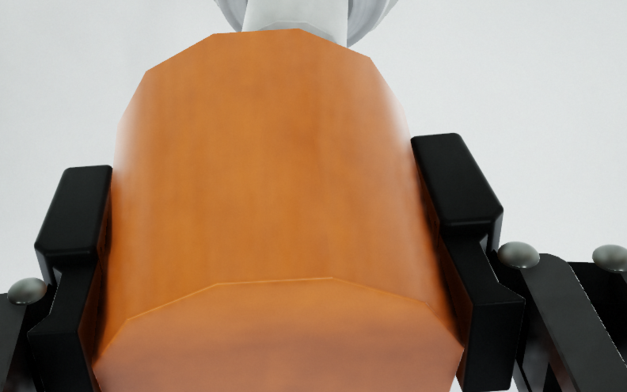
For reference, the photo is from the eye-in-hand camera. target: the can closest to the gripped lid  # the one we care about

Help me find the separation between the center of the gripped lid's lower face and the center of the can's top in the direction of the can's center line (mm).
18.1

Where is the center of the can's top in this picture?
[291, 66]

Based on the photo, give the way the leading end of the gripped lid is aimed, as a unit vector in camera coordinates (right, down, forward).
[-0.03, -0.75, 0.67]

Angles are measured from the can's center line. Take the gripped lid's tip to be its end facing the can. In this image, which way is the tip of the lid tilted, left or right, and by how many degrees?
Left, 8.8 degrees

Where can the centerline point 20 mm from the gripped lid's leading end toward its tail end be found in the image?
[268, 246]

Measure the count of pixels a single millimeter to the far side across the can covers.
4.8

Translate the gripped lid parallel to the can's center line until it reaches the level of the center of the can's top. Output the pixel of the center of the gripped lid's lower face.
[271, 69]

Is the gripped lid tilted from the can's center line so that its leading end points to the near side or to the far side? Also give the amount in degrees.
1.7° to the near side

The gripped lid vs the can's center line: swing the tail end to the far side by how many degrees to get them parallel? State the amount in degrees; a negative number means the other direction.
-1.7

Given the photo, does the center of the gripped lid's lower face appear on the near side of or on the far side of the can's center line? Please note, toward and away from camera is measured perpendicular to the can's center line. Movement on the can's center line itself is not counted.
far side

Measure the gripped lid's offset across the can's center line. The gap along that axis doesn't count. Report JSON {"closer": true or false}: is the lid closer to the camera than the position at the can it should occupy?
{"closer": false}

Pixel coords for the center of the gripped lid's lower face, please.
[260, 141]

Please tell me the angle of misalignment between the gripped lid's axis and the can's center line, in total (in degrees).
9.0
